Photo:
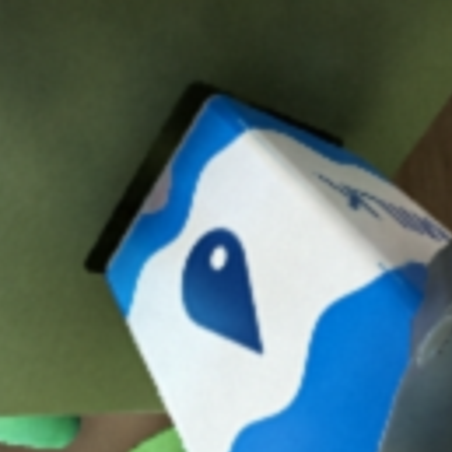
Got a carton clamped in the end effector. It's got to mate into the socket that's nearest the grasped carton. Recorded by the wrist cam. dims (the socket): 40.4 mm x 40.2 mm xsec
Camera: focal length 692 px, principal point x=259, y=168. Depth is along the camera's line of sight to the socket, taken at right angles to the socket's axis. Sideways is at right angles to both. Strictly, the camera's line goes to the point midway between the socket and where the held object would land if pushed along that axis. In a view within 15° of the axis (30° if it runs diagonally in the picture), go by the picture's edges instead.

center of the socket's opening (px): x=220, y=201
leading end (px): x=233, y=210
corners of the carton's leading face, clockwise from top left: x=205, y=89, x=353, y=155, x=255, y=303, x=98, y=272
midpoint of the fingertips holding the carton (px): x=409, y=426
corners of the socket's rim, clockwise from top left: x=191, y=77, x=348, y=140, x=242, y=293, x=76, y=271
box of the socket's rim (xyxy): [76, 77, 348, 293]
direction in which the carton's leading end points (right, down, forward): [-0.46, -0.50, 0.73]
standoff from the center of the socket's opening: 2.2 mm
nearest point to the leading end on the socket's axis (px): x=226, y=209
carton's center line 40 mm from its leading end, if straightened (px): x=359, y=373
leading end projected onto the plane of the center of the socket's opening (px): x=228, y=203
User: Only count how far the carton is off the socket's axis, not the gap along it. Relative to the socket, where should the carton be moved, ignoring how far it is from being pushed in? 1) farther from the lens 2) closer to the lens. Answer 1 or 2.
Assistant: 2
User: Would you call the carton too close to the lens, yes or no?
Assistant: No
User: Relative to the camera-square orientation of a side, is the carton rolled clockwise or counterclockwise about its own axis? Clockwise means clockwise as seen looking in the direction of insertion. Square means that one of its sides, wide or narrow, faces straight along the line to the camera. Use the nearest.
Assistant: counterclockwise
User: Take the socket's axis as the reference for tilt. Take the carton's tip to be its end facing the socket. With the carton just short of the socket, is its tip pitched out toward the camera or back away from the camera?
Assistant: Back away from the camera
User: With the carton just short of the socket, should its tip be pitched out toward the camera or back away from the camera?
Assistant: Out toward the camera
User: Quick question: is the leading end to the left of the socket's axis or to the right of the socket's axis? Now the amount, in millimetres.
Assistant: right, 0.9 mm
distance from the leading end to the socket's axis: 1.8 mm
